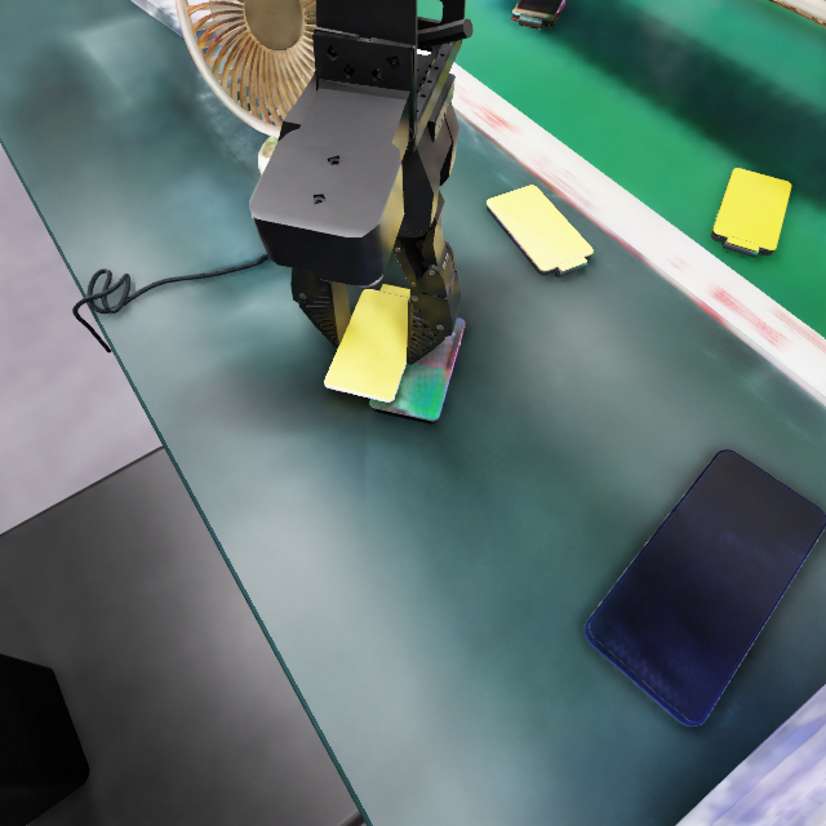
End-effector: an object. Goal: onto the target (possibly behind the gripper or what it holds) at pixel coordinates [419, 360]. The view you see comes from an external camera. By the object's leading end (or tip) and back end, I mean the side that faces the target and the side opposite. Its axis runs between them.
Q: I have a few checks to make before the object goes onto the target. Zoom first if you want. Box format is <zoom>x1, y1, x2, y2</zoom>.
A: <zoom>180, 280, 460, 560</zoom>
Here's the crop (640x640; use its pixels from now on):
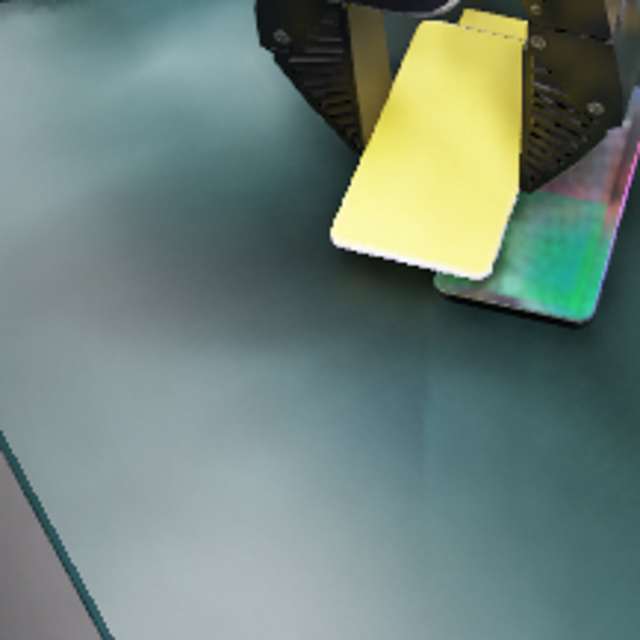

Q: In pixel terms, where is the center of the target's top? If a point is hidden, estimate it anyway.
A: (548, 183)

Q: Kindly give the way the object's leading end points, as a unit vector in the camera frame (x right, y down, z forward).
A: [-0.03, 0.52, 0.85]

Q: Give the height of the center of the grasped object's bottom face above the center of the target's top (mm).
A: 5.8

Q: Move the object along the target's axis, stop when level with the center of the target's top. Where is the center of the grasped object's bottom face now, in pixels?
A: (453, 154)

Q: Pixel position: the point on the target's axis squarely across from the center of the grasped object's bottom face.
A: (548, 172)

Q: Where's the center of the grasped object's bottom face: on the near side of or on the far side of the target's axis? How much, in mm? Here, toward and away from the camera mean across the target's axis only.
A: 13.1 mm to the far side

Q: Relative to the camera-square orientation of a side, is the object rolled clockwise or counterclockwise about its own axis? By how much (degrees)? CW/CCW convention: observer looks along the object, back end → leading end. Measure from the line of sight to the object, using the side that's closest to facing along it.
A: 19 degrees clockwise

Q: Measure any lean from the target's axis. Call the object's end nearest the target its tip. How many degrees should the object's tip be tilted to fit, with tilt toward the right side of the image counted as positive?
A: 2°

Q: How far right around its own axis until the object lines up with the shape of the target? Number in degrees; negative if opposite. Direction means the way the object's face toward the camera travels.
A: 0

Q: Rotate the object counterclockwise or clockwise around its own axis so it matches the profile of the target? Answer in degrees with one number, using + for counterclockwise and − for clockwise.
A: 0
